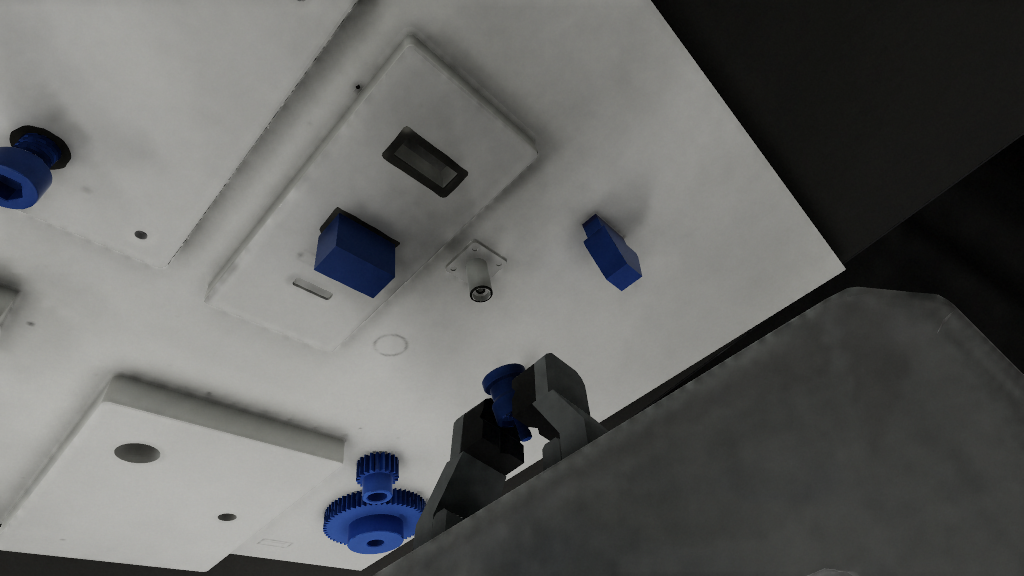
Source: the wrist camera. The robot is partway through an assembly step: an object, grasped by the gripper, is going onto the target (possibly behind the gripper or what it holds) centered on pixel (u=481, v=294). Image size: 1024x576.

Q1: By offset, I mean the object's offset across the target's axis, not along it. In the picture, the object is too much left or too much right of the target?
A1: Too much right
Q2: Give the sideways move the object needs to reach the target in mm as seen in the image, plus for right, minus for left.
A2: -2 mm
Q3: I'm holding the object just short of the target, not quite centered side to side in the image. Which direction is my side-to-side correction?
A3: Leftward.
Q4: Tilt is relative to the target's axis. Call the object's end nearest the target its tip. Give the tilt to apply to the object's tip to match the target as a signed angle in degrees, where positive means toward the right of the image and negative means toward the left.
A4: +10°
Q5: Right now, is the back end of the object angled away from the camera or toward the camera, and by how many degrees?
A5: Away from the camera, 12 degrees
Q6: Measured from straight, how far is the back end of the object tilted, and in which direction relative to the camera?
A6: 12°, away from the camera
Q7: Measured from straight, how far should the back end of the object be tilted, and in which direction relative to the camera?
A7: 12°, toward the camera
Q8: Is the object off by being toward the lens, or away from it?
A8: Away from the lens, 5 mm.
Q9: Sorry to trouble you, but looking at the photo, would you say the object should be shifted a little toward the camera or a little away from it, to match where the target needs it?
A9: toward
